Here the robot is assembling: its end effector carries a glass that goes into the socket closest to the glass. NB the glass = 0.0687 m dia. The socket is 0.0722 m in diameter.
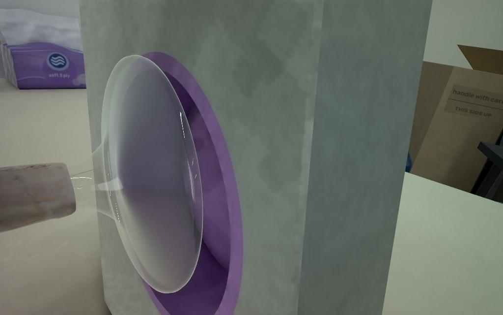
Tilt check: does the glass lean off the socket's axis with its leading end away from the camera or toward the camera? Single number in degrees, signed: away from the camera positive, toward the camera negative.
0

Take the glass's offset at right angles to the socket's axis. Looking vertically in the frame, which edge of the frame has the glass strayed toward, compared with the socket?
The top edge

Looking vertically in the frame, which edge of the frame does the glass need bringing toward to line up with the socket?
The bottom edge

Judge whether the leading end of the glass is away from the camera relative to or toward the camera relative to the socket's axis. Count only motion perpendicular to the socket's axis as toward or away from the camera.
Away

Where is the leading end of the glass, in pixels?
(143, 175)

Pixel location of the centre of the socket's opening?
(157, 197)

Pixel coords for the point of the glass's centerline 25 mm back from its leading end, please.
(44, 192)

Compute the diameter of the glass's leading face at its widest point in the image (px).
239 px

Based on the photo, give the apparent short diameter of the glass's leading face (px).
89 px

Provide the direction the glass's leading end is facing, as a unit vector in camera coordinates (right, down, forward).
[0.76, -0.13, 0.64]

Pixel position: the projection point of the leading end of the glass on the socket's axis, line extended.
(152, 198)

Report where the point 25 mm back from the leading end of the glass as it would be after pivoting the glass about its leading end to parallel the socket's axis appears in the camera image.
(43, 191)

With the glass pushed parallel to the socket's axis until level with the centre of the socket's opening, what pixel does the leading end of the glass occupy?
(147, 174)
